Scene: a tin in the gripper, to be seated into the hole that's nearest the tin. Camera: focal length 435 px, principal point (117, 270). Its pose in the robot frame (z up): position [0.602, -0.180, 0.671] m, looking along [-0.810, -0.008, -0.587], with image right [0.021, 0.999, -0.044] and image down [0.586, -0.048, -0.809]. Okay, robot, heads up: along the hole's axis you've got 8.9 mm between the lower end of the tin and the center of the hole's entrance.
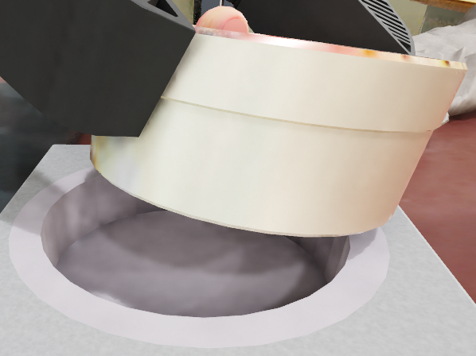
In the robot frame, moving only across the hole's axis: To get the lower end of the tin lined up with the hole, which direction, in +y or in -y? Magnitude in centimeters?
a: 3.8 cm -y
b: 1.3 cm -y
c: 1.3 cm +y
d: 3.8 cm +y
b
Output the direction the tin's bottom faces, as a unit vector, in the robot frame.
[0.09, -0.16, -0.98]
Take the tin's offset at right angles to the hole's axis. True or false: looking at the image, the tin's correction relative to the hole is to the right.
False
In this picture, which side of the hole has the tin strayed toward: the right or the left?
It has strayed toward the right.
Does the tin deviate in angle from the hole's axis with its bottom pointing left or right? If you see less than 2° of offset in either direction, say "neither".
Left
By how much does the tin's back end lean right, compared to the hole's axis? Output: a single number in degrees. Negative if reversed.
8
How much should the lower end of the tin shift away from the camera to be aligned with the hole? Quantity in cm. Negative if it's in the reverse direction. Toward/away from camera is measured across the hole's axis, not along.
-1.0
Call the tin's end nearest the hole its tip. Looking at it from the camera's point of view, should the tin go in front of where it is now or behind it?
front
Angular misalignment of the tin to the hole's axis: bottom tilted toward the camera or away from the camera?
Toward
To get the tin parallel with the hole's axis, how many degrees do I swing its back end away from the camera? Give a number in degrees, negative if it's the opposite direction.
-7
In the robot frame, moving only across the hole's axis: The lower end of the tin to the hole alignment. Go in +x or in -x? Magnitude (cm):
+x, 0.7 cm
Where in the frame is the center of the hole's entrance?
(188, 218)
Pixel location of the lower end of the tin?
(233, 173)
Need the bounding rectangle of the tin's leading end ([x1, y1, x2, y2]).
[89, 134, 390, 239]
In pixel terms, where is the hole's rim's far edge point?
(197, 161)
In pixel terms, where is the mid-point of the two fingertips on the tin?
(324, 147)
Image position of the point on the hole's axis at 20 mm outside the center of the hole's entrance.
(192, 144)
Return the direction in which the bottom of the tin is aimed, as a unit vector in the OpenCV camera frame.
[-0.12, 0.85, 0.51]
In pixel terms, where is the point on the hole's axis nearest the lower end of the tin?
(190, 187)
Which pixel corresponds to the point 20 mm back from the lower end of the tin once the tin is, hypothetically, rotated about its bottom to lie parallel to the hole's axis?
(242, 95)
